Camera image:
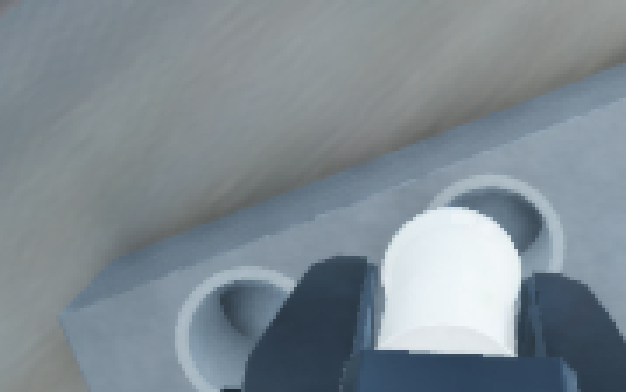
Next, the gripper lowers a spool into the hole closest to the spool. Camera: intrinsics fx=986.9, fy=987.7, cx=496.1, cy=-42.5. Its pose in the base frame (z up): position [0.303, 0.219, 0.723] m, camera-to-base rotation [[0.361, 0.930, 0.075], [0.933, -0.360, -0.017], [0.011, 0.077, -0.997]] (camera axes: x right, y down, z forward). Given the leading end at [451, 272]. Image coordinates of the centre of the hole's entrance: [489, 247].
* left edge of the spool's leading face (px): [383, 270]
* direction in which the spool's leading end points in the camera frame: [-0.01, -0.15, 0.99]
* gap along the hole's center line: 30.0 mm
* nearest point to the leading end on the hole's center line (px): [490, 298]
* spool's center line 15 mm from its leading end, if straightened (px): [449, 301]

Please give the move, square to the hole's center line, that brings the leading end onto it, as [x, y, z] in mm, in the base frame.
[8.6, 5.7, 0.0]

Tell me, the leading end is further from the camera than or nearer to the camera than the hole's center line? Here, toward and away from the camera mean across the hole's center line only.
nearer

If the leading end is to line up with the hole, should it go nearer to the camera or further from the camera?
further

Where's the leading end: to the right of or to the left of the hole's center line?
left

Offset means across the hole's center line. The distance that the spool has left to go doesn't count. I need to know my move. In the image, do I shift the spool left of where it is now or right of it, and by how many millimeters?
Right of it, 8.6 mm

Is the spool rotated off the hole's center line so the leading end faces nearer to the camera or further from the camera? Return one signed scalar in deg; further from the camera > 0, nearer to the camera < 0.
-4

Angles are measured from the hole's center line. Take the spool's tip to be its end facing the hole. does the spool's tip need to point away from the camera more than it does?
yes

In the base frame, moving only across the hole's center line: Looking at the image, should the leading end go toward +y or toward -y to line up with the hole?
+y

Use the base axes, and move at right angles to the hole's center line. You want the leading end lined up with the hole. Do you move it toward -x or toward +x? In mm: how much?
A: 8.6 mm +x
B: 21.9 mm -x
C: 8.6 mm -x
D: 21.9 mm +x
A

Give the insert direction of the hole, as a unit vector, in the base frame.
[0.00, 0.00, -1.00]
